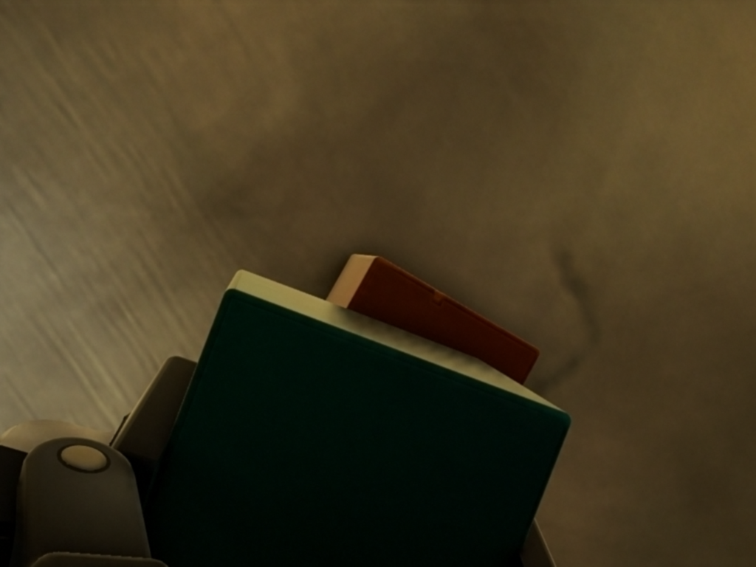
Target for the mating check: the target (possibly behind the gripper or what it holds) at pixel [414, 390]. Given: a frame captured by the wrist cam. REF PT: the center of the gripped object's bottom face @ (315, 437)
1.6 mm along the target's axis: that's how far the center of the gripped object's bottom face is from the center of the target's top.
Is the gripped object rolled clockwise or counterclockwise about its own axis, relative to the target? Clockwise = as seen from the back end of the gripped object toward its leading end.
Counterclockwise
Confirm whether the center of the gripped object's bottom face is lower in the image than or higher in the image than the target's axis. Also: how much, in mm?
Lower, 8 mm
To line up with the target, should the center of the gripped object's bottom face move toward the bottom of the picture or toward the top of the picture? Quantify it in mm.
Up, 8 mm
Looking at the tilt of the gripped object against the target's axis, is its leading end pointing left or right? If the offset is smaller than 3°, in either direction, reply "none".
none
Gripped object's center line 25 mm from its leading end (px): (323, 476)
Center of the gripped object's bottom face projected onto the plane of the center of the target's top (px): (314, 435)
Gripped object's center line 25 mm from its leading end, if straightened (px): (327, 474)
